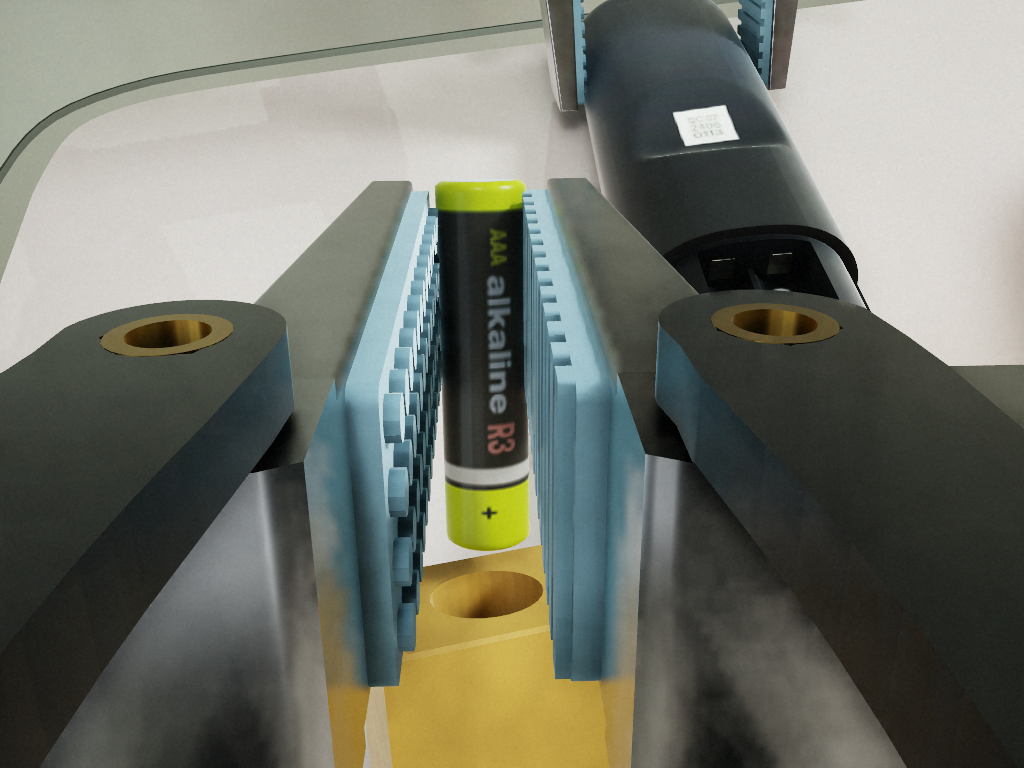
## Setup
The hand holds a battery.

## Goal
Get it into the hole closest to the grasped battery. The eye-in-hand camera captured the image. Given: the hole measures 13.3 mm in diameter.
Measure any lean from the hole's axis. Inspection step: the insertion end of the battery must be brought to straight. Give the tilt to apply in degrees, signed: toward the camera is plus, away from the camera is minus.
3°
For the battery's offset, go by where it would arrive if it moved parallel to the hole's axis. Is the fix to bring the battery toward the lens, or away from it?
Toward the lens, 7.6 mm.
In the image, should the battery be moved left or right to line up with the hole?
Left
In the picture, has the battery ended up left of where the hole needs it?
No
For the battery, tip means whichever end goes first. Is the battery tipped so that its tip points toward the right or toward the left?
Its tip points toward the left.
